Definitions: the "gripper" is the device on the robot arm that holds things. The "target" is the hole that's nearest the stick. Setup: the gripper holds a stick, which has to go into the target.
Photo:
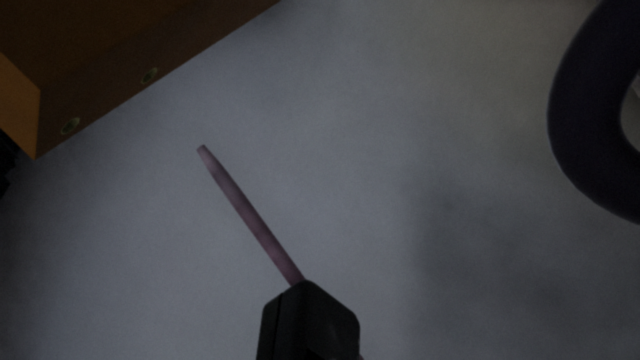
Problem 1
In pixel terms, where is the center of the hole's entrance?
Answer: [149, 75]

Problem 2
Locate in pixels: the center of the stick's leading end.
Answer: [200, 147]

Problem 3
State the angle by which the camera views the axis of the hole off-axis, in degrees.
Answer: 71 degrees

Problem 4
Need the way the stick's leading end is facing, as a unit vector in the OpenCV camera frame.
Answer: [-0.59, -0.81, 0.04]

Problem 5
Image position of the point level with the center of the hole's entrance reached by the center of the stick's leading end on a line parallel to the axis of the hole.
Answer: [141, 90]

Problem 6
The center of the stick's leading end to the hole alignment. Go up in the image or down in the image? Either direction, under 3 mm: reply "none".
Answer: Up

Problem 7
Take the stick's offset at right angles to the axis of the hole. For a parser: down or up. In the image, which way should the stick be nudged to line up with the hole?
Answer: up

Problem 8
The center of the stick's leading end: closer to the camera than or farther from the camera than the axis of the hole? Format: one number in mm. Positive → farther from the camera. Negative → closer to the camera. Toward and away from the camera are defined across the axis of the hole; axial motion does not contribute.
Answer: 4

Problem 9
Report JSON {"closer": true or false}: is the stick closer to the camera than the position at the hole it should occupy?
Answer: {"closer": false}
